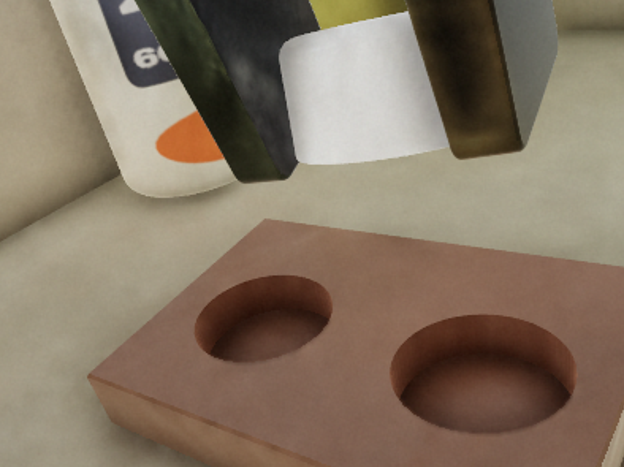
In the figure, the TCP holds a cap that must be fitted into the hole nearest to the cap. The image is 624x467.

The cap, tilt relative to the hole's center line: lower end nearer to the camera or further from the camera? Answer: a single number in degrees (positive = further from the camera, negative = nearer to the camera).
-15

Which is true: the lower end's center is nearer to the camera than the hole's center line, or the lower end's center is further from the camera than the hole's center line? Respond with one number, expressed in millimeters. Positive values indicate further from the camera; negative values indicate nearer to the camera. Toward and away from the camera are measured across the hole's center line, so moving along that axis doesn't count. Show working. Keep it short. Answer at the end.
Lower end at (394, 142), hole at (479, 368)
Gap along the axis ≈ 35.5 mm
Pushed straight in, it lands at (427, 357)
Its miss has a component of 15.6 px further from the camera
Scale that way ≈ 4.51 px/mm
Offset = 15.6 / 4.51 = 3.5 mm
Final answer: +3.5

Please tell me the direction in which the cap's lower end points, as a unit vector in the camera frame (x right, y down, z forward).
[0.18, 0.92, 0.34]

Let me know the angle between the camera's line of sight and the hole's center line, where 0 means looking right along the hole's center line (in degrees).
47 deg

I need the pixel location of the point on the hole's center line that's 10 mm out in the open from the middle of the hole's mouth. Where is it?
(474, 314)

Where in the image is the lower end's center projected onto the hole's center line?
(457, 143)
